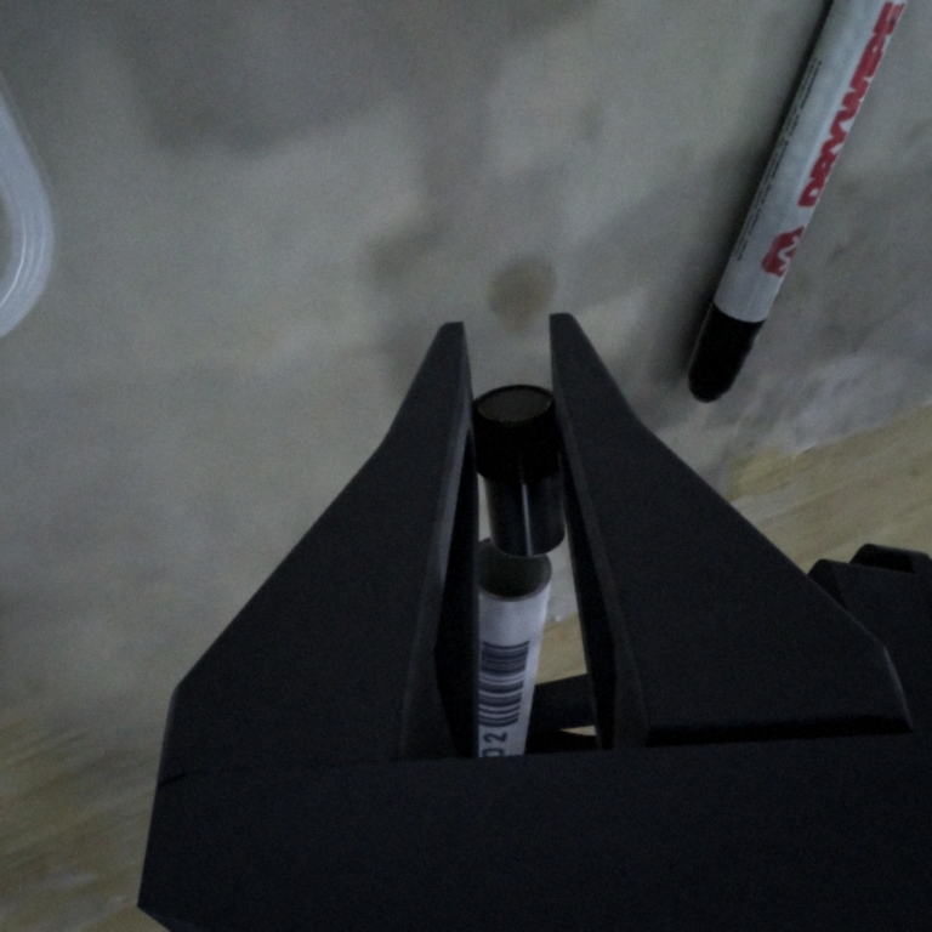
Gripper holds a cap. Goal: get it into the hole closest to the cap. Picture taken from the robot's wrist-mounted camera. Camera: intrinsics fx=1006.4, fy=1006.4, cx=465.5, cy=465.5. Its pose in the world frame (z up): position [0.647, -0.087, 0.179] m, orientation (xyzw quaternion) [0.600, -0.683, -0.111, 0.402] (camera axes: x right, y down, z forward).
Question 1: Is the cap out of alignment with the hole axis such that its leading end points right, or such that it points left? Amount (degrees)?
10.7° right

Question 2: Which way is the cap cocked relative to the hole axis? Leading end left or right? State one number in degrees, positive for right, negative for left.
+10.7

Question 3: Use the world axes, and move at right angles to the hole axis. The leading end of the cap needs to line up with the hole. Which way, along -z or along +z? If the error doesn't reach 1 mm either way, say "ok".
ok

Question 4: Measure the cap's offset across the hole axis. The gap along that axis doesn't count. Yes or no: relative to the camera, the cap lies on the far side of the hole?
Yes

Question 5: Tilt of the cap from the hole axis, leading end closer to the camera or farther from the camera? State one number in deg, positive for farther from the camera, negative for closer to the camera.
-10.7

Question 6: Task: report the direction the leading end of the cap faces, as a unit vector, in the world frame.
[-0.97, -0.06, 0.25]

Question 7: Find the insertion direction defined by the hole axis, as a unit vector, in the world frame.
[-1.00, 0.00, 0.00]

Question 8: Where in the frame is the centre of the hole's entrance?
(507, 567)

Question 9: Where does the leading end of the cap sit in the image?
(528, 536)

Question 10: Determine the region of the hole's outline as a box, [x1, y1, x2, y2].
[470, 539, 545, 596]

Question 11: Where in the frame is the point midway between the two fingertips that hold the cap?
(508, 347)

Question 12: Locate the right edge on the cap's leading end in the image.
(566, 535)

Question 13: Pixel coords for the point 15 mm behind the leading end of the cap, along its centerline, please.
(519, 455)

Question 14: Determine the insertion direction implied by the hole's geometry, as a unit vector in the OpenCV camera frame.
[-0.04, 0.73, 0.68]

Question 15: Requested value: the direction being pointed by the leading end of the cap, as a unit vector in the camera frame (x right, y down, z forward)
[0.12, 0.85, 0.52]

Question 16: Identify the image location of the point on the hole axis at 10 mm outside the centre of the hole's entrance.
(512, 523)

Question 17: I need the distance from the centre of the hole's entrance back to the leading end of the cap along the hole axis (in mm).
5.0

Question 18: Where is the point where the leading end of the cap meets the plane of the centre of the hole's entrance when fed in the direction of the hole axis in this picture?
(525, 558)
